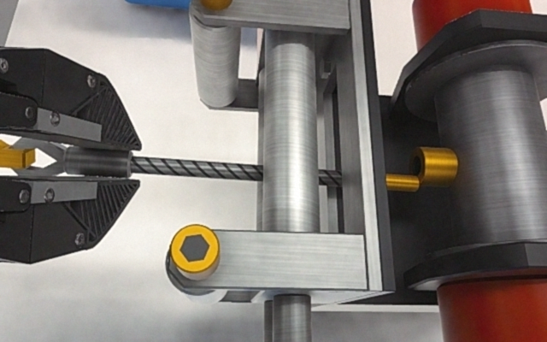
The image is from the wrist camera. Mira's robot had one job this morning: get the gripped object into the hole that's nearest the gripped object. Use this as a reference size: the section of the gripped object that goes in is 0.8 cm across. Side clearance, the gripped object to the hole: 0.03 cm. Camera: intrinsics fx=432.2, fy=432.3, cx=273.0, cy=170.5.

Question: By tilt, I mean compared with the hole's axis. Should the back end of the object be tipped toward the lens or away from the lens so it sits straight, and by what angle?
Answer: Away from the lens, 4°

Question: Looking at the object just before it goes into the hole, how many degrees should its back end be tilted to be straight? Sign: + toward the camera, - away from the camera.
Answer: -4°

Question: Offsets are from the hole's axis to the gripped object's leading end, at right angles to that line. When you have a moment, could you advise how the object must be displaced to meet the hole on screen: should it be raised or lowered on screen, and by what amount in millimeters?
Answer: Raised, 9.0 mm

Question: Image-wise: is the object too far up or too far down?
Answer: Too far down
